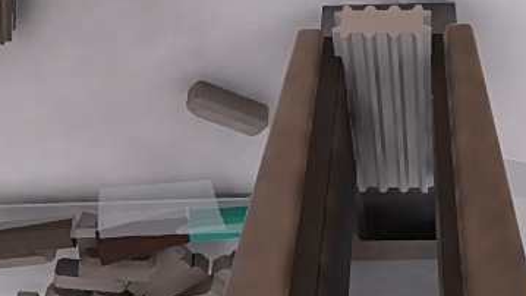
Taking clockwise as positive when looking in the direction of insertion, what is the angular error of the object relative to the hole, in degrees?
2°
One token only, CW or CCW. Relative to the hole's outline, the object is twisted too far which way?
CW
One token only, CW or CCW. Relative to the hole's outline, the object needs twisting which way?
CCW
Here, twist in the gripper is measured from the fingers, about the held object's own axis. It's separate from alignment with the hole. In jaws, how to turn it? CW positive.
-2°
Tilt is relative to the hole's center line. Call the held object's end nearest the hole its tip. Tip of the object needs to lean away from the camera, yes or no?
Yes
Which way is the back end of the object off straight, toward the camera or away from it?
Away from the camera, by 6°.
